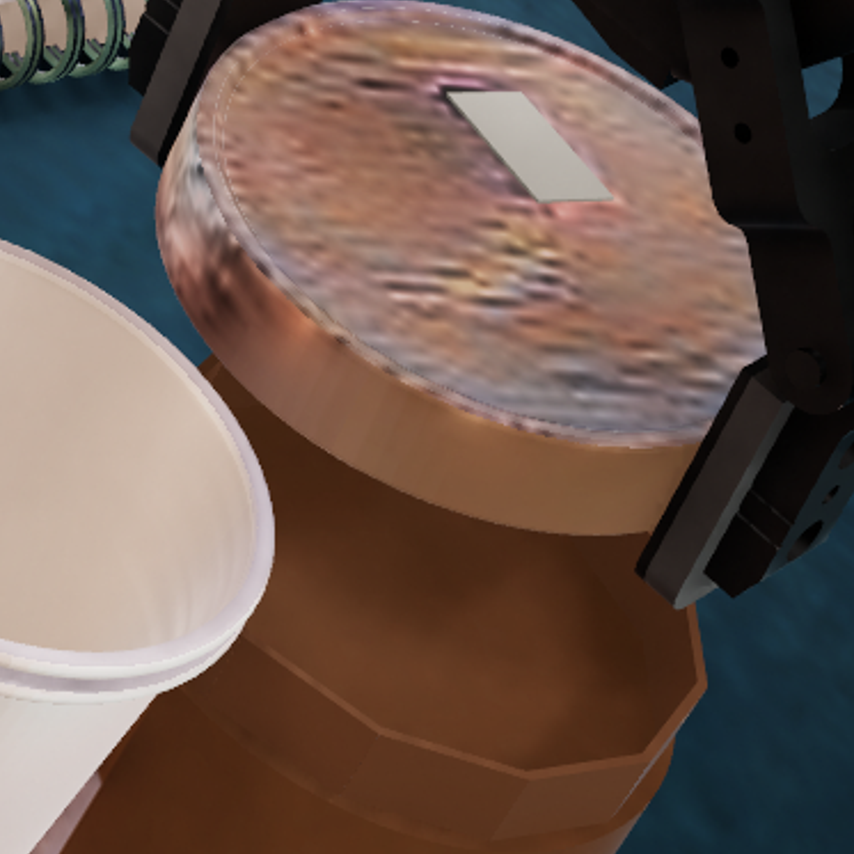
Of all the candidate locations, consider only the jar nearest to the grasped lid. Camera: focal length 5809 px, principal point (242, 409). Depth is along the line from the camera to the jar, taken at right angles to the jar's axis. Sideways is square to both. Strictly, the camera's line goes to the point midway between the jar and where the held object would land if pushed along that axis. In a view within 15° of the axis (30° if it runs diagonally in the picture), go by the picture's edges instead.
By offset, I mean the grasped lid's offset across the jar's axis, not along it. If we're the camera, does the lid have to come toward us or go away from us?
toward us
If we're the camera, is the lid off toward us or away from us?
away from us
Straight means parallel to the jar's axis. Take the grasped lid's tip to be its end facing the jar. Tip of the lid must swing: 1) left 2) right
1
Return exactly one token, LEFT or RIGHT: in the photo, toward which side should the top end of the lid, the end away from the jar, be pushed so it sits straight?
RIGHT
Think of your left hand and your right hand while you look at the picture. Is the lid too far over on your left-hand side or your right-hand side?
It's too far over on the left-hand side.
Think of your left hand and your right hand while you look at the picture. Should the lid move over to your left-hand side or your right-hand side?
It should move over to the right-hand side.
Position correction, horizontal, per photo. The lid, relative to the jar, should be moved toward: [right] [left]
Right
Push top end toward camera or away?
away
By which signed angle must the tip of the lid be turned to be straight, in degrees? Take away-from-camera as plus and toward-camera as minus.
-3°
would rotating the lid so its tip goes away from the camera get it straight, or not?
no
